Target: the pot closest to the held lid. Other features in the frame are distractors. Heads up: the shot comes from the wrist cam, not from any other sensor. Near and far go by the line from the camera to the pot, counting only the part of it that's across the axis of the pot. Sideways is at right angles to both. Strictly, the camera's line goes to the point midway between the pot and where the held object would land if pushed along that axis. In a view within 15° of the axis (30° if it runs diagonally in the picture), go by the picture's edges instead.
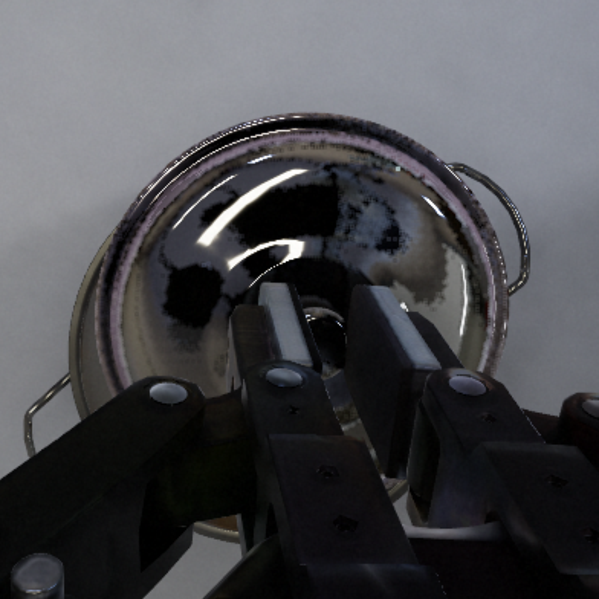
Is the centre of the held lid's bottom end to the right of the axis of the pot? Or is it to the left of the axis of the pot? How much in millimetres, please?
11 mm right
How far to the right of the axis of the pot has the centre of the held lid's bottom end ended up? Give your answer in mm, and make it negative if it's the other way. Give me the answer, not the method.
11
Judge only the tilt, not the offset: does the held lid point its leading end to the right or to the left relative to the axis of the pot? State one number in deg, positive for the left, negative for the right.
1
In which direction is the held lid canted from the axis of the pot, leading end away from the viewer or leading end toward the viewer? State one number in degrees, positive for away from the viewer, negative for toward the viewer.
-5
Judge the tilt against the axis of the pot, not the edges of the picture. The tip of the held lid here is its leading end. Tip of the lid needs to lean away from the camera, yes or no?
Yes
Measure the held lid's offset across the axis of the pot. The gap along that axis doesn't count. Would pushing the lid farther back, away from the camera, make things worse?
No
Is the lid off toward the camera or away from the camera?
toward the camera
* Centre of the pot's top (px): (266, 358)
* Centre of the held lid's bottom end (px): (300, 320)
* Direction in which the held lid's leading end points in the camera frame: [0.01, -0.20, 0.98]
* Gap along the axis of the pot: 6 mm
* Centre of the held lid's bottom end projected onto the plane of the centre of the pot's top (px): (297, 314)
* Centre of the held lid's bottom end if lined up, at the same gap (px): (268, 365)
